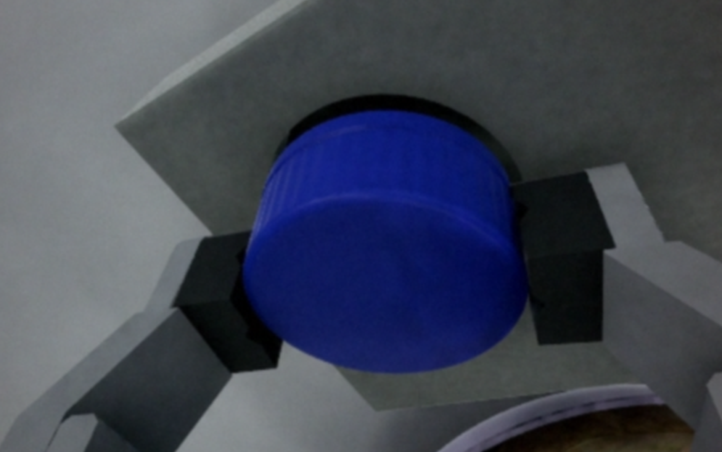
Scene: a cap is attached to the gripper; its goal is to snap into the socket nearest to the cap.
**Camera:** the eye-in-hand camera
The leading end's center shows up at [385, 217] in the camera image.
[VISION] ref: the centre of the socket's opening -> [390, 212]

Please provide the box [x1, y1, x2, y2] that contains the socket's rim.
[268, 94, 526, 298]

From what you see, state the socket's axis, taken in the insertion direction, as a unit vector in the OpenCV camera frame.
[0.24, -0.65, 0.72]

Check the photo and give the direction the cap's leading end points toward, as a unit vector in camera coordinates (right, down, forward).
[0.13, -0.69, 0.72]

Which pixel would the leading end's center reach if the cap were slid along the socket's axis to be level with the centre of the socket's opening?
[390, 199]

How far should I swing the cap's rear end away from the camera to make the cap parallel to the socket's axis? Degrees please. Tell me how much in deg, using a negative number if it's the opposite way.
-1

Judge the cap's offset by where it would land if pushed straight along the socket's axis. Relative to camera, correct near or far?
Far

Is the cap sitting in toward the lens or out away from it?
in

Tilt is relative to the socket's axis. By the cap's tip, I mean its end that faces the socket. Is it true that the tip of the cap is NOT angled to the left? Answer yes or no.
no

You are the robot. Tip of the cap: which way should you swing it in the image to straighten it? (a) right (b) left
a
